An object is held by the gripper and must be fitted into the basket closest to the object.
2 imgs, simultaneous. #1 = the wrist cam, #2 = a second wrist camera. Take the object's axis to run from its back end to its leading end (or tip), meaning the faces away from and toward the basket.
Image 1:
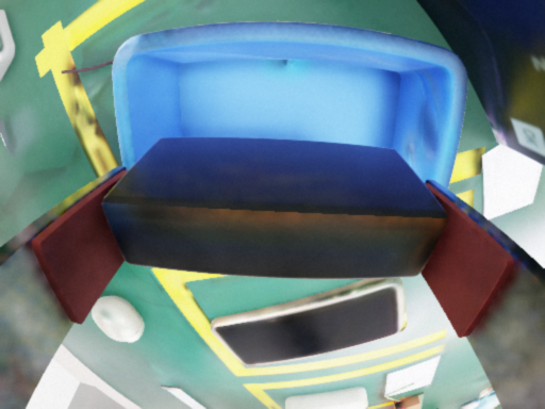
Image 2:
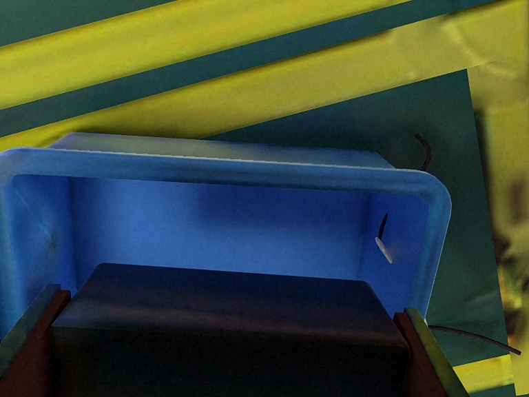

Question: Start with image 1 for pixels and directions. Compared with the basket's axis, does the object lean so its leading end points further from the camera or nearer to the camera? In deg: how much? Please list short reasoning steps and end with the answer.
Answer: Leading end at [277, 166]
30 mm back along its center line: [275, 218]
If it were straight, that would be at [273, 203]
The difference has a component of 15.0 px further from the camera
At about 3.31 px/mm, that's 15.0 / 3.31 = 4.5 mm
Its back end leans asin(4.5 / 30) = 9° that way, so its leading end points nearer to the camera
Answer: 9° nearer

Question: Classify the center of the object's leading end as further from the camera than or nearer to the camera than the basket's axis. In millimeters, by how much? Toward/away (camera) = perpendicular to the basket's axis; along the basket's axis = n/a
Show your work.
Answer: Image 1: leading end at [277, 166], basket at [289, 153]
Image 2: leading end at [233, 302], basket at [219, 301]
Let g be the gap along the axis, d the offset away from image 1's camera, and s the offset to the right in image 1
s ≈ -4.5 mm
In image 1 it looks 4.8 mm out along the axis: 0.27 g + 0.96 d + 0.08 s = 4.8
In image 2 it looks 0.4 mm out along the axis: 0.56 g - 0.83 d - 0.01 s = 0.4
Solving: g = 6.1 mm, d = 3.7 mm
Answer: 3.7 mm further

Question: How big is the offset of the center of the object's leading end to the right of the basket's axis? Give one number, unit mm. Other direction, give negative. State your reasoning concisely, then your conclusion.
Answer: Leading end at [277, 166], basket at [289, 153]
Gap along the axis ≈ 6.0 mm
Pushed straight in, it lands at [277, 161]
Its miss has a component of 11.8 px to the left
Scale that way ≈ 2.6 px/mm
Offset = 11.8 / 2.6 = 4.5 mm
Answer: -4.5

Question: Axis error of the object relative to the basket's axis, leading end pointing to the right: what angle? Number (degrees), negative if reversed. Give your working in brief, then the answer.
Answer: Leading end at [277, 166]
30 mm back along its center line: [275, 218]
If it were straight, that would be at [273, 203]
The difference has a component of 2.9 px to the right
At about 3.76 px/mm, that's 2.9 / 3.76 = 0.8 mm
Its back end leans asin(0.8 / 30) = 2° that way, so its leading end points to the left
Answer: -2
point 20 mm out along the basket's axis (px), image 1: [290, 170]
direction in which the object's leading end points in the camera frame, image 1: [0.03, -0.58, 0.81]
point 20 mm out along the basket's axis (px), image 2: [218, 339]
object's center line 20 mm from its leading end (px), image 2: [232, 333]
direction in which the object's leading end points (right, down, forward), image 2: [-0.05, -0.24, 0.97]
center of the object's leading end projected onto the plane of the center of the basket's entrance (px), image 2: [233, 292]
